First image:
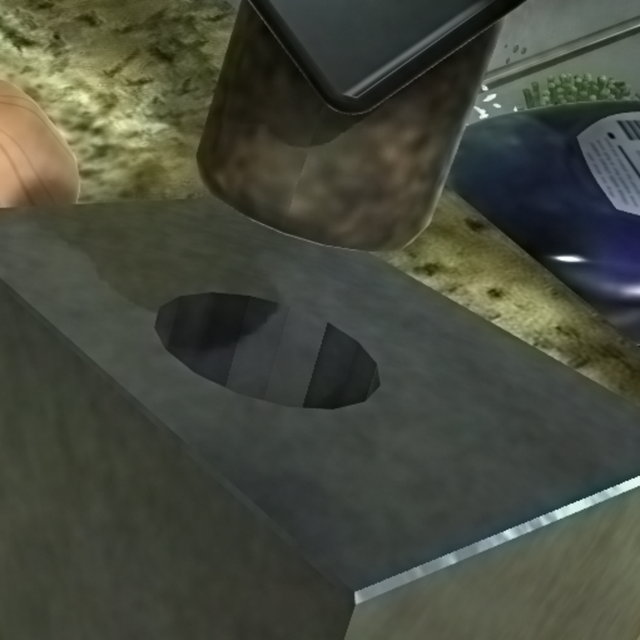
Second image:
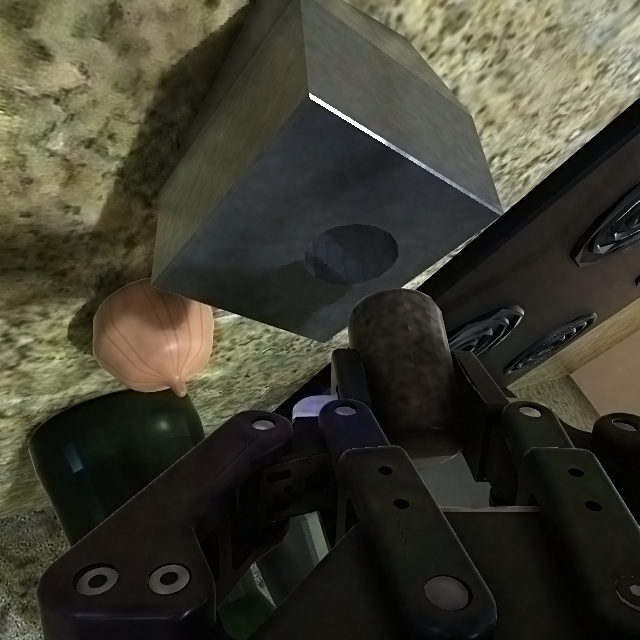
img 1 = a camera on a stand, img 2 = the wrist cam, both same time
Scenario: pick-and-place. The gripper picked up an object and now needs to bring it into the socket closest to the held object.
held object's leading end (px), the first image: (302, 213)
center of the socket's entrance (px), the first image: (267, 345)
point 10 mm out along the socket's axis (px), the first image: (285, 281)
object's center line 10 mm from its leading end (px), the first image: (327, 137)
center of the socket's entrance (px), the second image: (350, 256)
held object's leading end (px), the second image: (392, 311)
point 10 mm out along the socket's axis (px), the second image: (353, 279)
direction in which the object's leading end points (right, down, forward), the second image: [-0.04, -0.82, 0.57]
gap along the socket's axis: 23.5 mm
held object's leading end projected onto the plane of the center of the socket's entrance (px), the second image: (383, 254)
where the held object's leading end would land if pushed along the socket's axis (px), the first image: (256, 379)

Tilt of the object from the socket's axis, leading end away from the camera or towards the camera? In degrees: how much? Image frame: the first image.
towards, 1.5°

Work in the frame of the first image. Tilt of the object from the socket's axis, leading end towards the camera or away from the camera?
towards

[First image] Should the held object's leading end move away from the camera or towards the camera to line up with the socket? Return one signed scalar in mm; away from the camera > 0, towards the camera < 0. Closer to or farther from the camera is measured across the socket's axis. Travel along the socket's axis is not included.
11.0

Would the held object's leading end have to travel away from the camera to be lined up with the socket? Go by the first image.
yes

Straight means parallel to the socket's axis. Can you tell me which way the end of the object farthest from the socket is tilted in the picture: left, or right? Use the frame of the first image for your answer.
Right

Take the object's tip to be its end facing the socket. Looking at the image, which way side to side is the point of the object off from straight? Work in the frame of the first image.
Left

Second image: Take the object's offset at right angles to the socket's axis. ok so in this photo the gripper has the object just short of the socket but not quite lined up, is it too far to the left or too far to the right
too far to the right

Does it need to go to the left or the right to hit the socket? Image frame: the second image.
left
